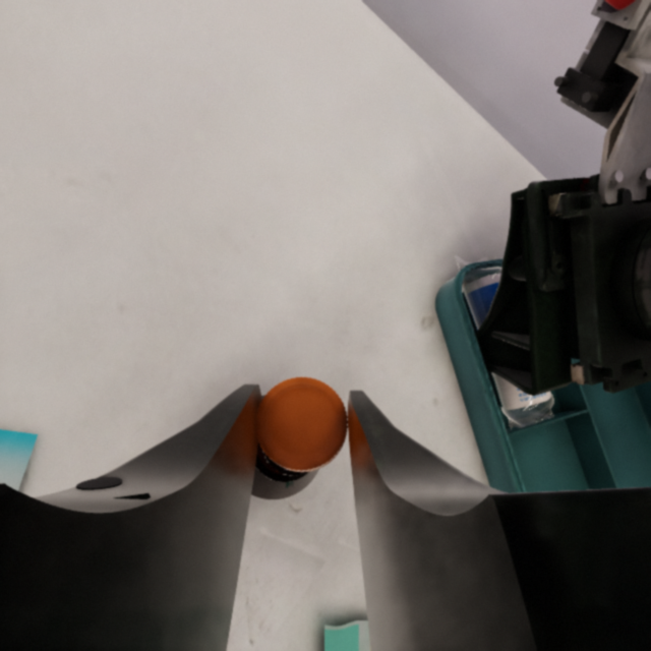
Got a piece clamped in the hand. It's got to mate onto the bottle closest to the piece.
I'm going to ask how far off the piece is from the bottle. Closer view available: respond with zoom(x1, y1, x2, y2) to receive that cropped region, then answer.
zoom(180, 330, 360, 510)
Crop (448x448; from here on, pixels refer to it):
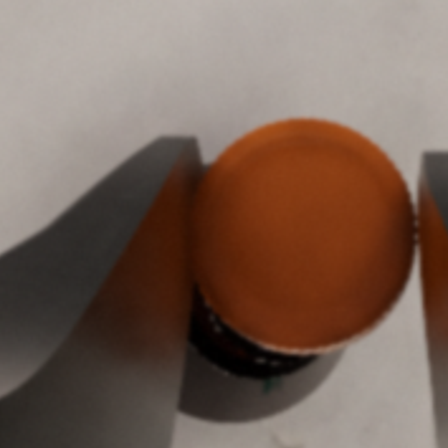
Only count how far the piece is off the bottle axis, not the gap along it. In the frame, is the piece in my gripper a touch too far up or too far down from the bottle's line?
up
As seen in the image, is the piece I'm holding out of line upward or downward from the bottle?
upward
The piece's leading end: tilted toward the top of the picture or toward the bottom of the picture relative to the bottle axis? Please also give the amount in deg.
1 deg down
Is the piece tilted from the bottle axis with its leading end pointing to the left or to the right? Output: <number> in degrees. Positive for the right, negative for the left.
17
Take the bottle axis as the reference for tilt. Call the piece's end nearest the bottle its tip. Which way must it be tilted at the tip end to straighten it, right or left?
left
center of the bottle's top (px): [285, 279]
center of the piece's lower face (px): [306, 242]
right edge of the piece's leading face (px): [414, 241]
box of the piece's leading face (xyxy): [199, 135, 414, 354]
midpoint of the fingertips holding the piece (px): [302, 127]
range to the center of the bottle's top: 18.0 cm
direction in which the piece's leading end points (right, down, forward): [-0.01, 0.30, 0.96]
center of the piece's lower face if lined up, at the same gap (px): [318, 274]
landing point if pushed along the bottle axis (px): [275, 250]
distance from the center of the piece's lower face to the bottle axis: 4.5 mm
